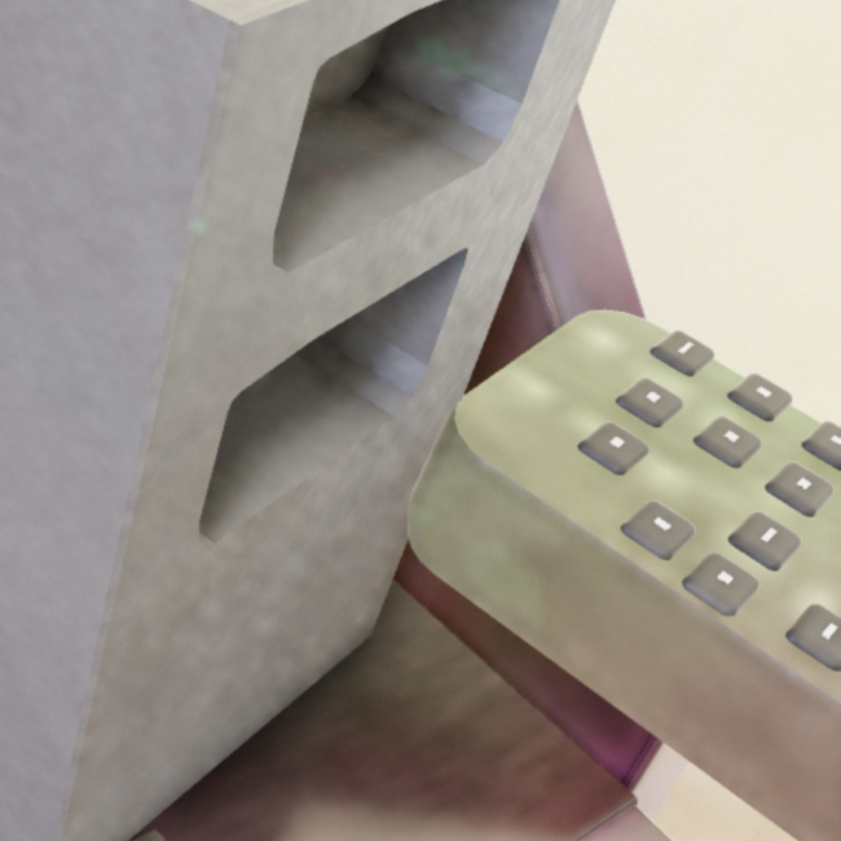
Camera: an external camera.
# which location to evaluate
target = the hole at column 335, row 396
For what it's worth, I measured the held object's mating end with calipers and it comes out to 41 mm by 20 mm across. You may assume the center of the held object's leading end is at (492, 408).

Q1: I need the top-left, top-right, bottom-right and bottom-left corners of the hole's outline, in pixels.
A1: (233, 387), (472, 243), (414, 403), (188, 561)

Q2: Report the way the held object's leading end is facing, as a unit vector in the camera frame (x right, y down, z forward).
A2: [-0.70, -0.56, 0.44]

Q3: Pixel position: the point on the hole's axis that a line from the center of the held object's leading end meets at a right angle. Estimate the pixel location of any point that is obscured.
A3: (427, 454)

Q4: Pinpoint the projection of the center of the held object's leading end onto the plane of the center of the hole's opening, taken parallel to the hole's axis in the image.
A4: (403, 355)

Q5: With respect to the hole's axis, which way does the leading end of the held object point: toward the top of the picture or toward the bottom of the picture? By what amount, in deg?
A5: 2.6° up

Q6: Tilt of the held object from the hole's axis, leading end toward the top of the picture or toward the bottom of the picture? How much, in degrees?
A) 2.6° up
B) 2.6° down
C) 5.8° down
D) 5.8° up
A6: A

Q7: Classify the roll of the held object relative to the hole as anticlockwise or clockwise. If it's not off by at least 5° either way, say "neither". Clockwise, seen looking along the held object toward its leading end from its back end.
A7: neither

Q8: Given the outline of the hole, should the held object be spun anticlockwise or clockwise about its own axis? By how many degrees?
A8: 0.7° anticlockwise

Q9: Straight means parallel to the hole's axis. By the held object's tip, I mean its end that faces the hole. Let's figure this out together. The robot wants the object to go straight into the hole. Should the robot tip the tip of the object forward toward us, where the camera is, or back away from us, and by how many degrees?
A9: Back away from us, 1.8 degrees.

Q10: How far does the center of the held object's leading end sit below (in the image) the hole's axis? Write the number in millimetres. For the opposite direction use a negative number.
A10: -8.1

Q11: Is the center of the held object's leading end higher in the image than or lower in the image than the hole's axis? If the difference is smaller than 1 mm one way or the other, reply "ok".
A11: higher

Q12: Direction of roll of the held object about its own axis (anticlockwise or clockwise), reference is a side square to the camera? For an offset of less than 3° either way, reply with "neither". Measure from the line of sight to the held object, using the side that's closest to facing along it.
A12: anticlockwise

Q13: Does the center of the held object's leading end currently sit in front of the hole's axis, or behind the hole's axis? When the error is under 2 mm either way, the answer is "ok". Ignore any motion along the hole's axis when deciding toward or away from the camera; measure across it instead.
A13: behind

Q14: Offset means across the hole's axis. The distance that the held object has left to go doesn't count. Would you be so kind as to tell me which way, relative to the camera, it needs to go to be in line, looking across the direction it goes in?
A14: Toward the camera

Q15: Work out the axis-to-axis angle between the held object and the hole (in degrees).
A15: 3.2

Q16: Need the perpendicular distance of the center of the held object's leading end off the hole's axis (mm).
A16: 14.4
